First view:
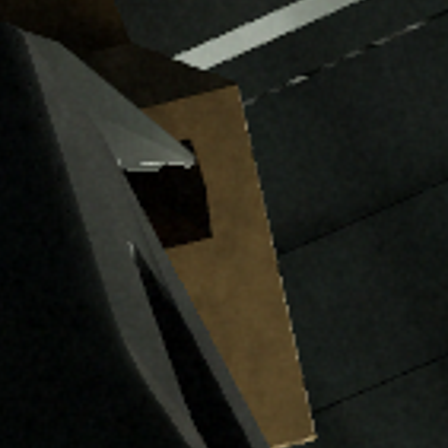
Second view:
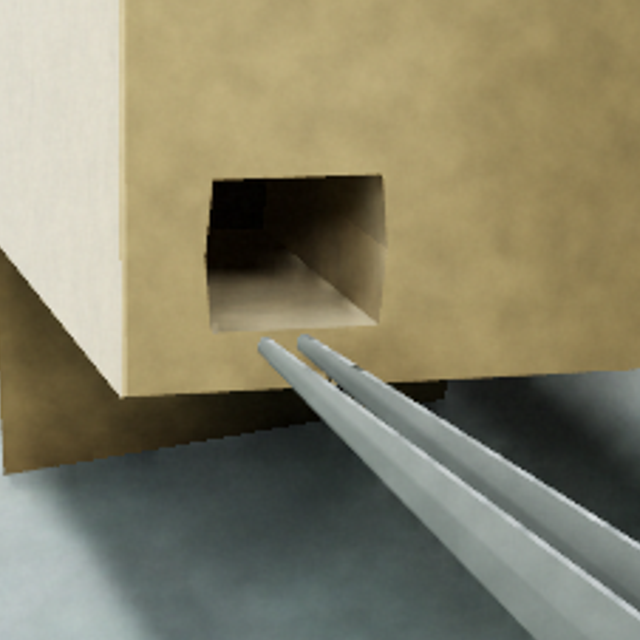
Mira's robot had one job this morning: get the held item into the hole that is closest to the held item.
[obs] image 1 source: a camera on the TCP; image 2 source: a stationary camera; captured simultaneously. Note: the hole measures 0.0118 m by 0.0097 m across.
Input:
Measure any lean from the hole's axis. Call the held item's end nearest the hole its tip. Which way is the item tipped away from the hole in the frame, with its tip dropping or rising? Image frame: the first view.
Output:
dropping
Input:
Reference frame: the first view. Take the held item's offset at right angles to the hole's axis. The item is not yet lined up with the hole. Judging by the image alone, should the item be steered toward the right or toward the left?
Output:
Toward the left
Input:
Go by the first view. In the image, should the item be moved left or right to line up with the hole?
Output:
Left
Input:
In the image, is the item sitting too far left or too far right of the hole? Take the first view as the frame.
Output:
Right
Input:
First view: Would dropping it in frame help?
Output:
Yes
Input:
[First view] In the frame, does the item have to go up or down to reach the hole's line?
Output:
It has to go down in the frame.
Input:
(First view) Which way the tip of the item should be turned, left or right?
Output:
It should be turned to the left.
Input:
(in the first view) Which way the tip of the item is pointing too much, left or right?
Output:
It points too much to the right.
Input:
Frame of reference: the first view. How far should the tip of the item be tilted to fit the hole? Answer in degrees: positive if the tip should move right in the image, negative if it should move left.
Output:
-26°
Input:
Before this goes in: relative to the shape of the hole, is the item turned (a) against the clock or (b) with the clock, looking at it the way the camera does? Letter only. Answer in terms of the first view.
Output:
b
